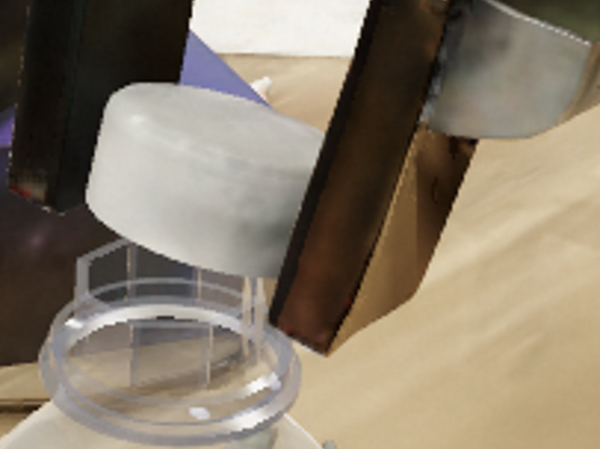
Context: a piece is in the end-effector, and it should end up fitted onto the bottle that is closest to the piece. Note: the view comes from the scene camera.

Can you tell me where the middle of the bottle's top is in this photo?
(169, 279)
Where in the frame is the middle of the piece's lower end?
(205, 225)
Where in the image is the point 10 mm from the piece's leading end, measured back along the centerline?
(233, 136)
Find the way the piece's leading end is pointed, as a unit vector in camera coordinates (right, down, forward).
[-0.24, 0.85, 0.48]
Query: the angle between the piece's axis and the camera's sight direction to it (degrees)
72.1°
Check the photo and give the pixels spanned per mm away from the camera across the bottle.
4.5
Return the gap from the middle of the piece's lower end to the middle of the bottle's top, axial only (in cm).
0.63 cm
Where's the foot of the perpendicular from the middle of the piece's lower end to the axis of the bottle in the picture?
(173, 227)
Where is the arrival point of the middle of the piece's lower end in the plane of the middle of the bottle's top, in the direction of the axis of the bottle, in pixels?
(200, 276)
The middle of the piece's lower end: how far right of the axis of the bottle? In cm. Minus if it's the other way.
+0.33
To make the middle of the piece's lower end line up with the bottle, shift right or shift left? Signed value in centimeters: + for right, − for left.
-0.33
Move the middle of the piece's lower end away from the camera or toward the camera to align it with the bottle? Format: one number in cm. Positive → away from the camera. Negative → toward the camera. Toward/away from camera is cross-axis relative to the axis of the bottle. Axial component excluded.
-0.10
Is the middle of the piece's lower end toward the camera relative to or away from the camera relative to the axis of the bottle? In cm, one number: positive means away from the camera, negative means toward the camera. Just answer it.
+0.10
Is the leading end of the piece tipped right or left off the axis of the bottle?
left
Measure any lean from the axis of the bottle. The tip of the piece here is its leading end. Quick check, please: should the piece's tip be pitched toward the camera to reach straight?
No
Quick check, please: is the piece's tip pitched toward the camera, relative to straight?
Yes
